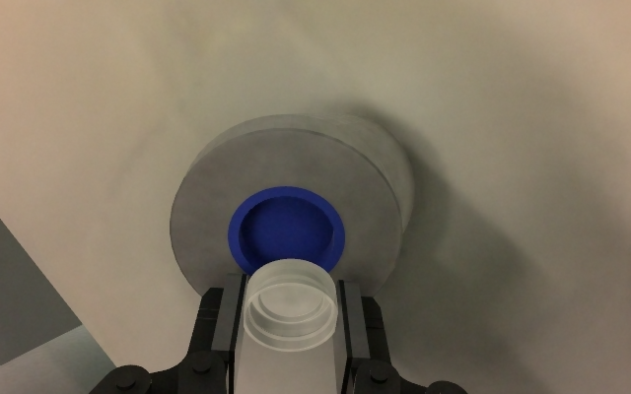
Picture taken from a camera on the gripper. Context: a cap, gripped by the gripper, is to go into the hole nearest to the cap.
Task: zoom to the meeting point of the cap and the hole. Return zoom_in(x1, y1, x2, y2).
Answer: zoom_in(140, 124, 410, 394)
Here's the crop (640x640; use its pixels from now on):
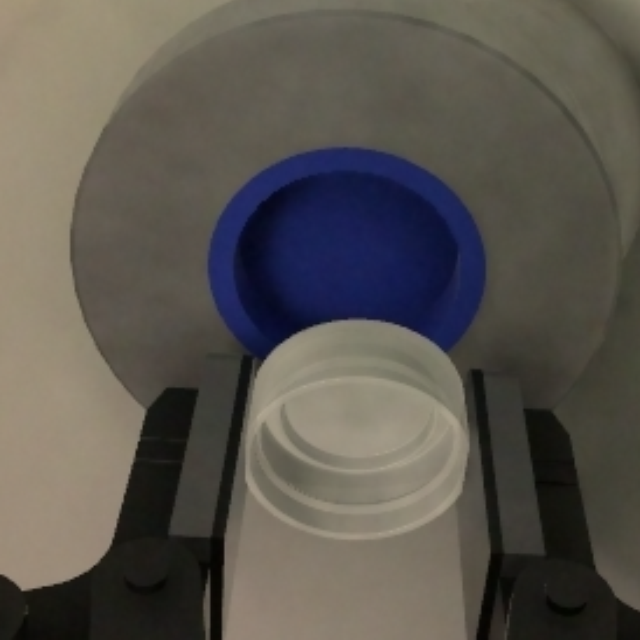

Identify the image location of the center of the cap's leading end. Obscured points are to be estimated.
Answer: [358, 397]

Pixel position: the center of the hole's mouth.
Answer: [347, 273]

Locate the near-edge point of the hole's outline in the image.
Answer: [353, 171]

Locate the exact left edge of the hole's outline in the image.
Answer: [233, 266]

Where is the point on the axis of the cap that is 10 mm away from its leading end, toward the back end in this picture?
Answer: [357, 447]

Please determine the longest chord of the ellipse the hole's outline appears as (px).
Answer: 228

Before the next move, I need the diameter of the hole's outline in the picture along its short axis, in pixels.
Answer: 195

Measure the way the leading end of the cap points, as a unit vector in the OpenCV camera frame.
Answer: [-0.02, -0.55, 0.83]

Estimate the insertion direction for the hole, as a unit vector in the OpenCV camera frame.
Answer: [-0.01, -0.44, 0.90]

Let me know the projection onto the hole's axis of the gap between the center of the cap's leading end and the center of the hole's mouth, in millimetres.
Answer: 2.0

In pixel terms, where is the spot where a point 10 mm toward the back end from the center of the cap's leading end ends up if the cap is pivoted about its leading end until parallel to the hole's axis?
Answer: [356, 440]

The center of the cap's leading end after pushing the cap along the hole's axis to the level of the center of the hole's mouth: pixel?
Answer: [358, 389]

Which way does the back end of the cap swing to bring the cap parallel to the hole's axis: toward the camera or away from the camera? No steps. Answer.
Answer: Toward

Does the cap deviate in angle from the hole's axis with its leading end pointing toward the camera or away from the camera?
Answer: Toward

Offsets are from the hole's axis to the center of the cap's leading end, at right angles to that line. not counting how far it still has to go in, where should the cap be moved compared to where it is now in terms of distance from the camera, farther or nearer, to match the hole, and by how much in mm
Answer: nearer, 20.1 mm

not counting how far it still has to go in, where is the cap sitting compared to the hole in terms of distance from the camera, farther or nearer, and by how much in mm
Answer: farther, 20.1 mm

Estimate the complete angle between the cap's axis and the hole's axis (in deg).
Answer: 7.5
